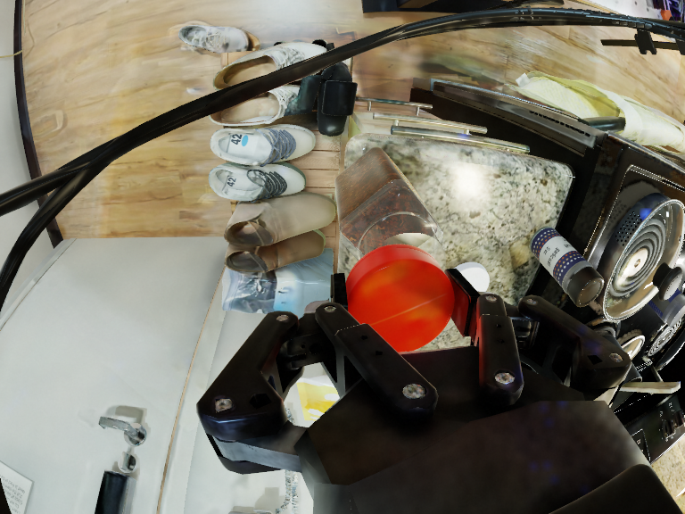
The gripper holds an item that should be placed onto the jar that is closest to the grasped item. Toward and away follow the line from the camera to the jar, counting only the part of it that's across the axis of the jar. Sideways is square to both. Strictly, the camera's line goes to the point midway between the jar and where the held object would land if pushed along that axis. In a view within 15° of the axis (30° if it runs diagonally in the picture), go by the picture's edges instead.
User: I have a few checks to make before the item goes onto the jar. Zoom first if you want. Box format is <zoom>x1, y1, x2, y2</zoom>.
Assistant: <zoom>290, 180, 480, 370</zoom>
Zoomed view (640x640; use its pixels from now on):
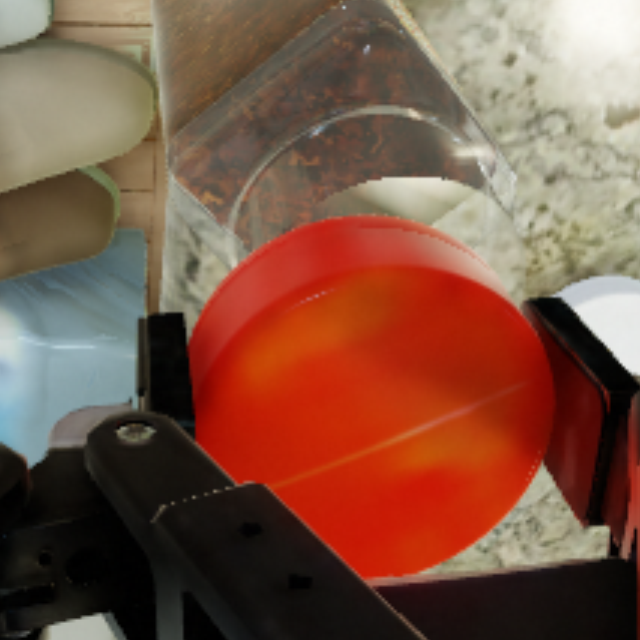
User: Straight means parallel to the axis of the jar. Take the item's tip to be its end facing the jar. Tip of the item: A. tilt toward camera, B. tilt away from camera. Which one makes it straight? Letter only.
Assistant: A
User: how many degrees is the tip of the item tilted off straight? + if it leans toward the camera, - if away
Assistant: -13.4°
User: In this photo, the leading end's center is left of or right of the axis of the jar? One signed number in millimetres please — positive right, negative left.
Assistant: -9.6
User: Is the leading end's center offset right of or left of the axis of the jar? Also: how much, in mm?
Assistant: left, 9.6 mm
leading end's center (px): [354, 373]
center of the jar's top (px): [390, 300]
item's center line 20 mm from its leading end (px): [378, 436]
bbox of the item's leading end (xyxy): [183, 214, 517, 511]
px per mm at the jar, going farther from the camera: 4.4
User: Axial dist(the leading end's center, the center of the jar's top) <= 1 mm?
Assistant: no
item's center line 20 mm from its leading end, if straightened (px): [380, 460]
